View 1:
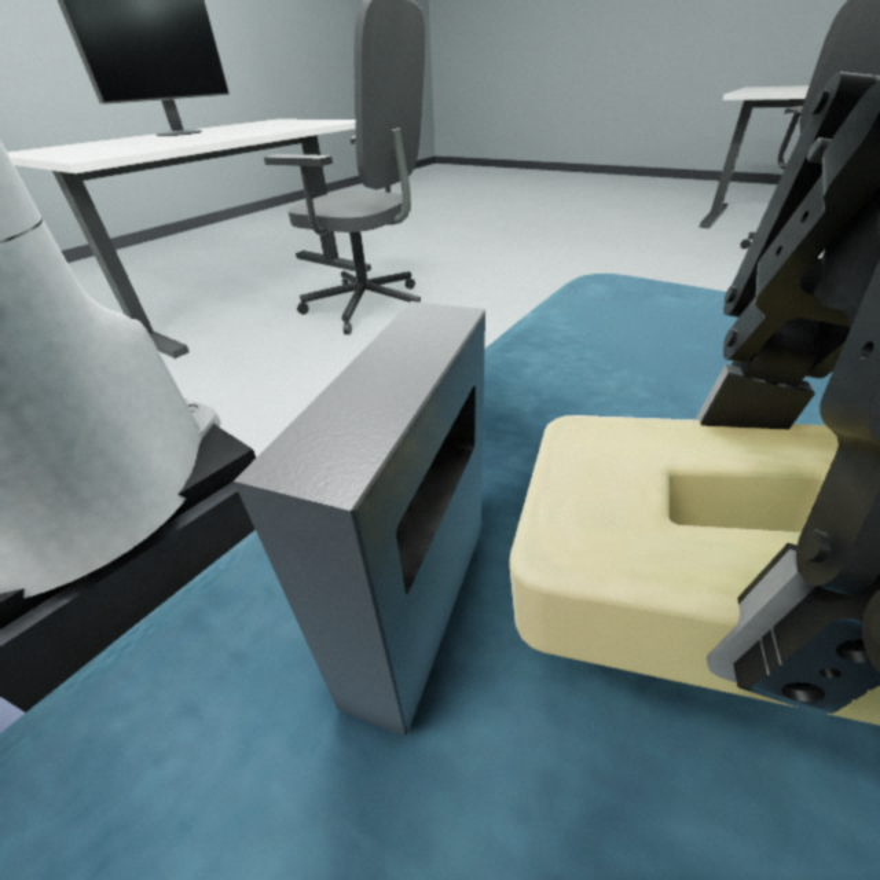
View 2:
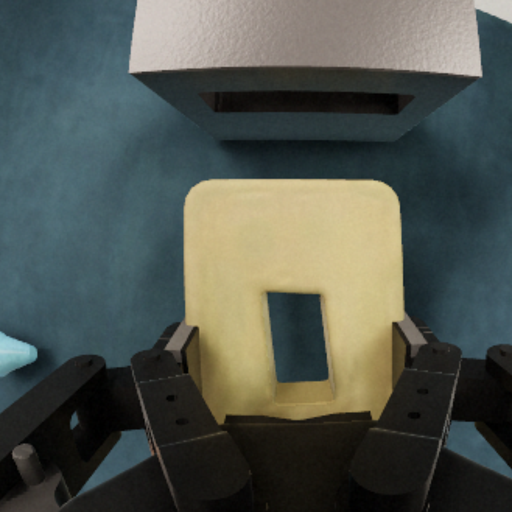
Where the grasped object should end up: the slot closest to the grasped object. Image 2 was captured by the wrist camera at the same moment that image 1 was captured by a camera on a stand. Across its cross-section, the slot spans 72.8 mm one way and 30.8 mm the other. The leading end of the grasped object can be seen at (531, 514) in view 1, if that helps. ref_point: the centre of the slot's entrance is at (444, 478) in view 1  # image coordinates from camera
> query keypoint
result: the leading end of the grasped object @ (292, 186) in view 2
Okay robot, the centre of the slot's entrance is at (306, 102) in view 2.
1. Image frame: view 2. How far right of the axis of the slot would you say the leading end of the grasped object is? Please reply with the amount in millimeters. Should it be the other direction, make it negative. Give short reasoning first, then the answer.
Leading end at (292, 186), slot at (306, 102)
Gap along the axis ≈ 30.0 mm
Pushed straight in, it lands at (293, 104)
Its miss has a component of 13.4 px left
Scale that way ≈ 2.77 px/mm
Offset = 13.4 / 2.77 = 4.8 mm
Answer: -4.8
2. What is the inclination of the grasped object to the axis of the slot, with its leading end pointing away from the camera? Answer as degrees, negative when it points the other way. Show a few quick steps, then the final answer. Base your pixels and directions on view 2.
If it were straight, the grasped object would be seen about 87° from end-on
It's seen about 80° from end-on
Its back end leans 87 - 80 = 7° closer to the camera, so its leading end points farther from the camera
Answer: 7
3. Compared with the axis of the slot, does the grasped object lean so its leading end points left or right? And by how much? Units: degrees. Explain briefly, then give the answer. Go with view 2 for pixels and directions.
Leading end at (292, 186)
50 mm back along its center line: (291, 326)
If it were straight, that would be at (290, 323)
The difference has a component of 1.1 px right
At about 2.78 px/mm, that's 1.1 / 2.78 = 0.4 mm
Its back end leans asin(0.4 / 50) = 0° that way
Answer: 0 degrees
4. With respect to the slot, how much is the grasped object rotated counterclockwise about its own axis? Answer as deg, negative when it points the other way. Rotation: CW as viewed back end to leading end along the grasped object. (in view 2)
-1
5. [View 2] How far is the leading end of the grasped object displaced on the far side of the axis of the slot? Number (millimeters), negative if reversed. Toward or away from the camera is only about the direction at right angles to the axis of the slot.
2.6
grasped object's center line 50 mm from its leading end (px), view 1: (716, 539)
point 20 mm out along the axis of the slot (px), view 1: (503, 491)
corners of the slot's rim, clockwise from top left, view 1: (475, 382), (474, 446), (406, 598), (395, 530)
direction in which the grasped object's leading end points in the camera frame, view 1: [-0.93, -0.08, 0.35]
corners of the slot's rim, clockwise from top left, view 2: (196, 92), (417, 95), (397, 115), (215, 112)
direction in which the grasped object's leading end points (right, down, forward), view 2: [0.00, -0.99, 0.10]
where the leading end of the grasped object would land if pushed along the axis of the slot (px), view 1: (440, 494)
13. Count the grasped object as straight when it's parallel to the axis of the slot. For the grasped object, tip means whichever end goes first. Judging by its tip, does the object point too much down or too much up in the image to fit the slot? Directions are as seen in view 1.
down
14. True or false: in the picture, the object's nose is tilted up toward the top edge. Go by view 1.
False
